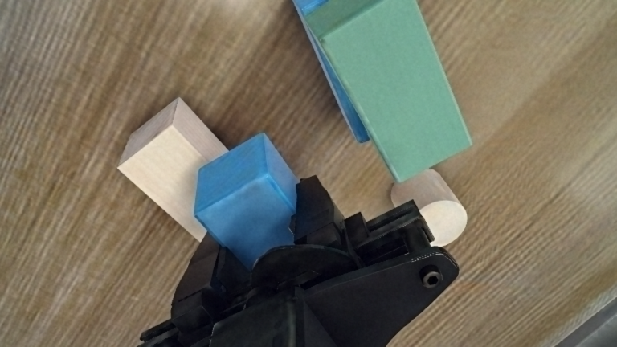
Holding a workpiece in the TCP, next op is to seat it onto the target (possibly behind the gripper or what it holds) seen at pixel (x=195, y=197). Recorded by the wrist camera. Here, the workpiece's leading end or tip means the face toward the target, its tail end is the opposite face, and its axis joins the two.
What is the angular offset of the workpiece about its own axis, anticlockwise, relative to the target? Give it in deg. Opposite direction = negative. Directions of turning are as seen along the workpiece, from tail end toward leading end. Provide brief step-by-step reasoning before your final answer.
Across its leading end, its midline runs from (242, 220) to (304, 188)
Matched to the target, that would run from (244, 222) to (303, 186)
So it's rolled about 5° clockwise
=> -5
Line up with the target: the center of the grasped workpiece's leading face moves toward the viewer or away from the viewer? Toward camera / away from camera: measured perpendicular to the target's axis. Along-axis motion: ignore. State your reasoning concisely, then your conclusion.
Leading end at (273, 204), target at (195, 197)
Gap along the axis ≈ 10.6 mm
Pushed straight on, it lands at (271, 190)
Its miss has a component of 6.3 px toward the viewer
Scale that way ≈ 1.98 px/mm
Offset = 6.3 / 1.98 = 3.2 mm
=> away
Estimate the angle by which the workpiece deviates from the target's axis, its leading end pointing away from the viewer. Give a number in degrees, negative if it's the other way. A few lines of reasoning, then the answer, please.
Leading end at (273, 204)
20 mm back along its center line: (276, 237)
If it were straight, that would be at (277, 236)
The difference has a component of 1.3 px away from the viewer
At about 2.13 px/mm, that's 1.3 / 2.13 = 0.6 mm
Its tail end leans asin(0.6 / 20) = 2° that way, so its leading end points toward the viewer
=> -2
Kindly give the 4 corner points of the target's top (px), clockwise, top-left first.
(113, 167), (172, 124), (267, 223), (214, 257)
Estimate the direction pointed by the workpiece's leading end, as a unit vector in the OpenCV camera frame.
[-0.12, -0.55, 0.83]
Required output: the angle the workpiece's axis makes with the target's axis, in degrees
2 degrees
